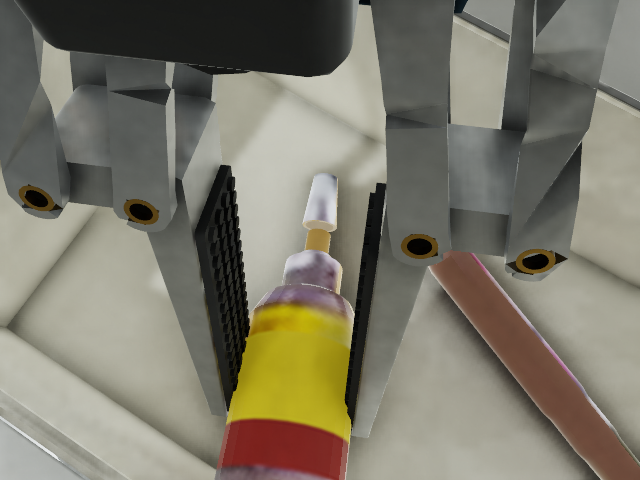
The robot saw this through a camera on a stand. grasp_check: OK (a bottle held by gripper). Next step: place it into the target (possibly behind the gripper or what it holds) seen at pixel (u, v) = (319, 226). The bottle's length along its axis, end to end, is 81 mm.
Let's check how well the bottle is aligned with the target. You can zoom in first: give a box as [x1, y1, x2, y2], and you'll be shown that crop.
[240, 200, 370, 330]
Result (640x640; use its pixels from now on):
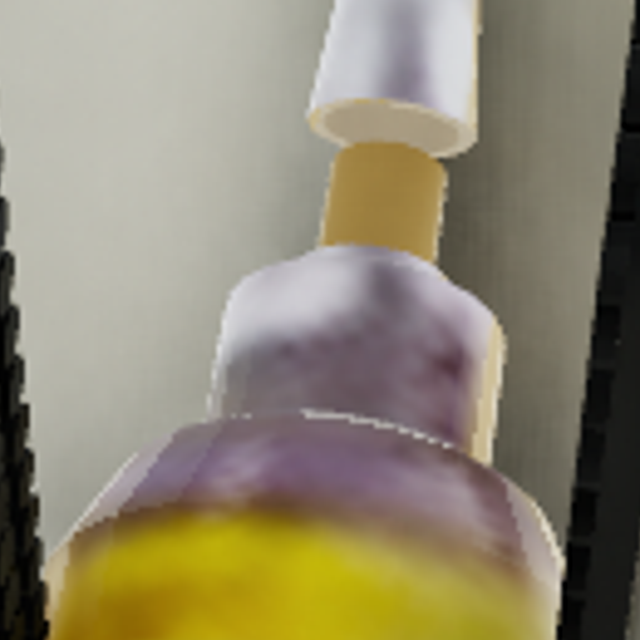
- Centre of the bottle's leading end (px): [389, 172]
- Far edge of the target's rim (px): [388, 151]
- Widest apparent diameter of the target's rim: 138 px
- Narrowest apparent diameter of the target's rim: 45 px
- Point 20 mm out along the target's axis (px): [349, 435]
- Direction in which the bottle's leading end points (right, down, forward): [0.13, -0.84, 0.53]
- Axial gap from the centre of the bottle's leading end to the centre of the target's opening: 1.6 mm
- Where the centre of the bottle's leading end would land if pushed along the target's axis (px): [392, 149]

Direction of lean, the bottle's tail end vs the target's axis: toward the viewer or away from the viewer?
Toward

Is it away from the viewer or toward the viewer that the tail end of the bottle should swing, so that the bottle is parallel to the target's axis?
Away

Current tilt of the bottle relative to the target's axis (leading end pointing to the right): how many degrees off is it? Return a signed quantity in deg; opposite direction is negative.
1

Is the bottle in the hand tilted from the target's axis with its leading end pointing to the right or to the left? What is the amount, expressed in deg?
1 degree right

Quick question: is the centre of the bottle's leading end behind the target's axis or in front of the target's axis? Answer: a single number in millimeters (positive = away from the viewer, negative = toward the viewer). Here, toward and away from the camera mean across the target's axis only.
3.9

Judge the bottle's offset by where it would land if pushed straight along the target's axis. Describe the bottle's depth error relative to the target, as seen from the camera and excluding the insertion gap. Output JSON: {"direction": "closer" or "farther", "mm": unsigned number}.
{"direction": "farther", "mm": 3.9}
